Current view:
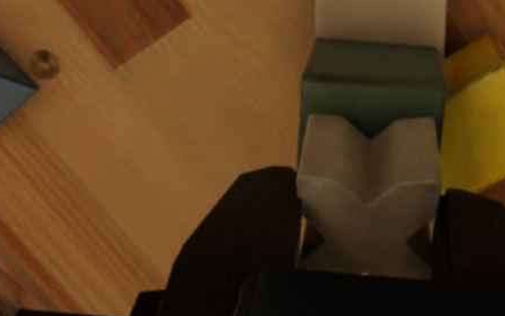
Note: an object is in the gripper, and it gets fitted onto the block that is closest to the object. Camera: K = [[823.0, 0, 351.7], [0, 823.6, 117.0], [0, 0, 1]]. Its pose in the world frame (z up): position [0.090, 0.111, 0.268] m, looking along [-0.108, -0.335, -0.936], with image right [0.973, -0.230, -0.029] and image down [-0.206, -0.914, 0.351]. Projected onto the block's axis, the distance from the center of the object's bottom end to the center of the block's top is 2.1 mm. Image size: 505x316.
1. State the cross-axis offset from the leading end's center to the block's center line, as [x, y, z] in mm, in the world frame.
[0.6, 3.4, 0.0]

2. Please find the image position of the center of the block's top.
[368, 149]

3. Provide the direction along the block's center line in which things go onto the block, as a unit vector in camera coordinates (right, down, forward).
[0.03, -0.35, 0.94]

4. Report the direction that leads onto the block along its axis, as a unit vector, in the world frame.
[0.00, 0.00, -1.00]

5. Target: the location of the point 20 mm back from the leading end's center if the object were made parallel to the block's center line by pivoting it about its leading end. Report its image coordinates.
[368, 216]

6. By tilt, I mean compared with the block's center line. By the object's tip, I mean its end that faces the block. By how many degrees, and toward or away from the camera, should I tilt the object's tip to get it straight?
6 degrees, away from the camera.

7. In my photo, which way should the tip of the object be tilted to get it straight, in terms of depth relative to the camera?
Away from the camera

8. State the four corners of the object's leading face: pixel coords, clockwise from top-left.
[308, 111], [435, 116], [426, 224], [308, 219]

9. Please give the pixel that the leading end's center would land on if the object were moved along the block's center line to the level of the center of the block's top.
[369, 165]

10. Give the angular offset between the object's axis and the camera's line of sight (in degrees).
30 degrees

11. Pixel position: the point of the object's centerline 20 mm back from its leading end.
[367, 226]

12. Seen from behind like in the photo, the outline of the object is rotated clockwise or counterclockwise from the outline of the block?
counterclockwise

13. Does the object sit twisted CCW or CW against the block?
It sits twisted 3° CCW.

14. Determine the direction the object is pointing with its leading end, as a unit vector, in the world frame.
[0.04, 0.10, -0.99]

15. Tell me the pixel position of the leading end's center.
[369, 170]

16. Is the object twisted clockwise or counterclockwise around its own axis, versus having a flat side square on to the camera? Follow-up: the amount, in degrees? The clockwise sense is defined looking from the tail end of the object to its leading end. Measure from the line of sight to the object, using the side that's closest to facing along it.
0 degrees

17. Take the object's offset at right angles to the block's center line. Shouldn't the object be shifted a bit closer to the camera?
Yes

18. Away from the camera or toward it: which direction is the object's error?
Away from the camera.

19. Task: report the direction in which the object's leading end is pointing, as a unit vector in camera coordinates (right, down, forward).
[0.04, -0.44, 0.90]

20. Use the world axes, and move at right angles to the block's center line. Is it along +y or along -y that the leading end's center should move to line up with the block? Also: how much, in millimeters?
+y, 3.4 mm

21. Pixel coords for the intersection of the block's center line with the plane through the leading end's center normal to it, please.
[368, 154]
